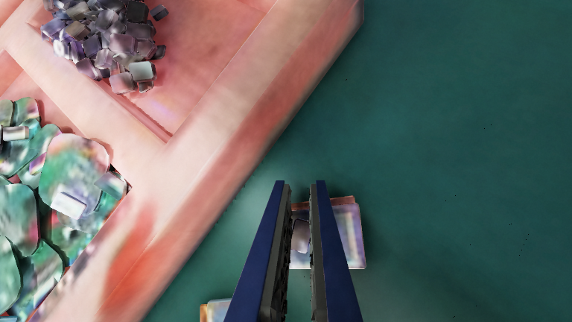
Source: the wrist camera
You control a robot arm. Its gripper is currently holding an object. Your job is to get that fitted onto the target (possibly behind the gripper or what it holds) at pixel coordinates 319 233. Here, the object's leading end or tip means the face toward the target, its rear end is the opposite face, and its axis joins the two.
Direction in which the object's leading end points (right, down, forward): [0.10, 0.17, 0.98]
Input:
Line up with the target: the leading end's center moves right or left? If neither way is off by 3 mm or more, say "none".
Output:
Right
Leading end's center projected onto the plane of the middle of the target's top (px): (302, 234)
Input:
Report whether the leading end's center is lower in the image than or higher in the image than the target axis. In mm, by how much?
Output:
0.3 mm lower
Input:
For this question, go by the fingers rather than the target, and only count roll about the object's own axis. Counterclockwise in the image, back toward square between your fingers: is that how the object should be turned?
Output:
Yes
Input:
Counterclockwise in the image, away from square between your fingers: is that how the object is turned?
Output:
No
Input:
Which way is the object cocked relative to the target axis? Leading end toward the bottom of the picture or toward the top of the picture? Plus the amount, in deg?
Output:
Can't tell exactly from this view: probably between 18.0 degrees up and 19.0 degrees down. A closer look or another angle would help.
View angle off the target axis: 6.6 degrees
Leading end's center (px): (301, 234)
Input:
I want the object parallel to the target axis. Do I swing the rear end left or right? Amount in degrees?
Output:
Unclear from this view: probably between 19.0 degrees left and 19.0 degrees right. A closer look or another angle would help.
